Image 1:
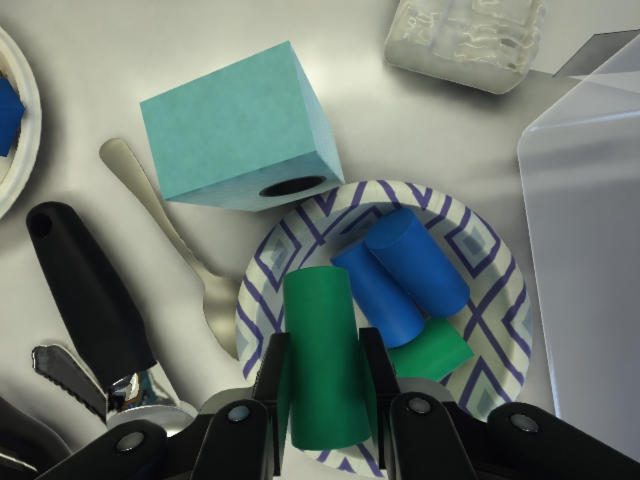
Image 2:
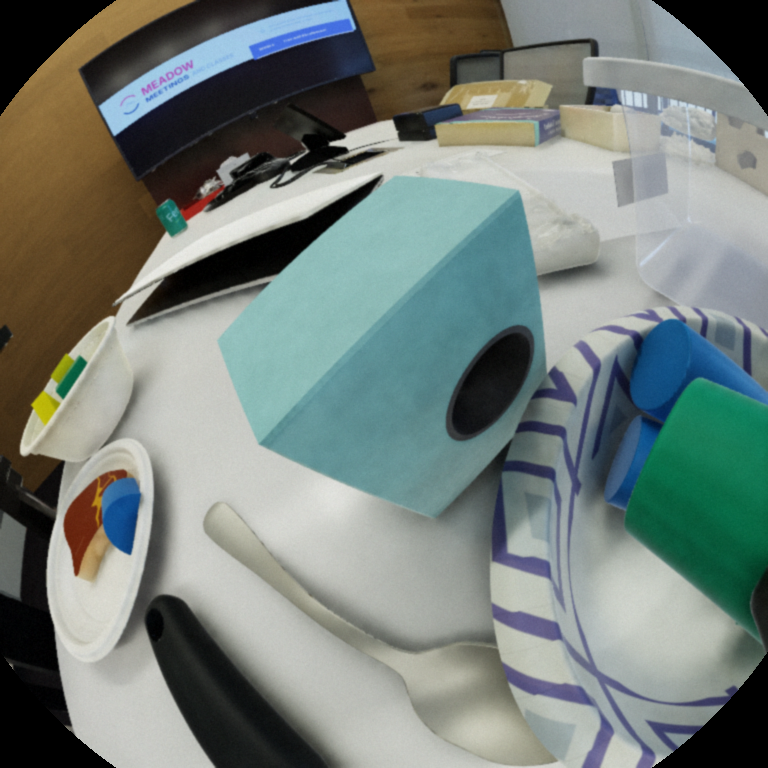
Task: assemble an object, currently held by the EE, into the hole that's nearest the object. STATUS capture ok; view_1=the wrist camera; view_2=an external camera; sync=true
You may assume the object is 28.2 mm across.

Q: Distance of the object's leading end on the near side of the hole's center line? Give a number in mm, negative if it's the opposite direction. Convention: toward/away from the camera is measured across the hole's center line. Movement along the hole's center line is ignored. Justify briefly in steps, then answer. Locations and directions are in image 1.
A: Image 1: leading end at (315,276), hole at (293,187)
Image 2: leading end at (670,458), hole at (494,386)
Let g be the gap along the axis, d the offset away from image 1's camera, and s the offset to the right in image 1
s ≈ 0.0 mm
In image 1 it looks 38.2 mm out along the axis: 0.98 g + 0.21 d = 38.2
In image 2 it looks -8.3 mm across the axis (down is positive): 0.53 d - 0.85 s = -8.3
Solving: g = 42.3 mm, d = -15.7 mm
Answer: 15.7
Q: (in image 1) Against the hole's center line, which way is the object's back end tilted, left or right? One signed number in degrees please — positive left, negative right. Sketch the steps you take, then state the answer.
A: Leading end at (315,276)
50 mm back along its center line: (329,410)
If it were straight, that would be at (344,390)
The difference has a component of 17.6 px left
At about 2.56 px/mm, that's 17.6 / 2.56 = 6.9 mm
Its back end leans asin(6.9 / 50) = 8° that way, so its leading end points right
Answer: 8
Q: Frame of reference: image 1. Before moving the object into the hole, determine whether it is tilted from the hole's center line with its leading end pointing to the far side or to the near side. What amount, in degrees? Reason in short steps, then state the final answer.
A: If it were straight, the object would be seen about 96° from end-on
It's seen about 75° from end-on
Its back end leans 96 - 75 = 21° to the near side, so its leading end points to the far side
Answer: Far side, 21°
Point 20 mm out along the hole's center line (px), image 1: (303,227)
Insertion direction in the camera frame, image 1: [-0.24, -0.97, 0.01]
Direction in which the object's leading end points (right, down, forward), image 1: [-0.11, -0.92, 0.38]
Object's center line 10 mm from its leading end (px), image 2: (716,485)
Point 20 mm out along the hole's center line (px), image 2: (559,433)
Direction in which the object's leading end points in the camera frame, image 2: [-0.32, -0.31, 0.90]
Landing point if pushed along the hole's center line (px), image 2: (494,339)
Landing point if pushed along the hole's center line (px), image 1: (291,179)
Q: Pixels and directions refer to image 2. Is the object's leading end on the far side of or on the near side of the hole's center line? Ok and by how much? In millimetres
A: Near side, 12.8 mm
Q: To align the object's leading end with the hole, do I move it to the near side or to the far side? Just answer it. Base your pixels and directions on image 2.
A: Far side
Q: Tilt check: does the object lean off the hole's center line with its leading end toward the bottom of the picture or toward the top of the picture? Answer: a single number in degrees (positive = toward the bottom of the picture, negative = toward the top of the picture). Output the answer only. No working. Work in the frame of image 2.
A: 6
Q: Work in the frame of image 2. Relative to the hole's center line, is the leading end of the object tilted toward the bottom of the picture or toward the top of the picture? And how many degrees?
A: Down, 6°
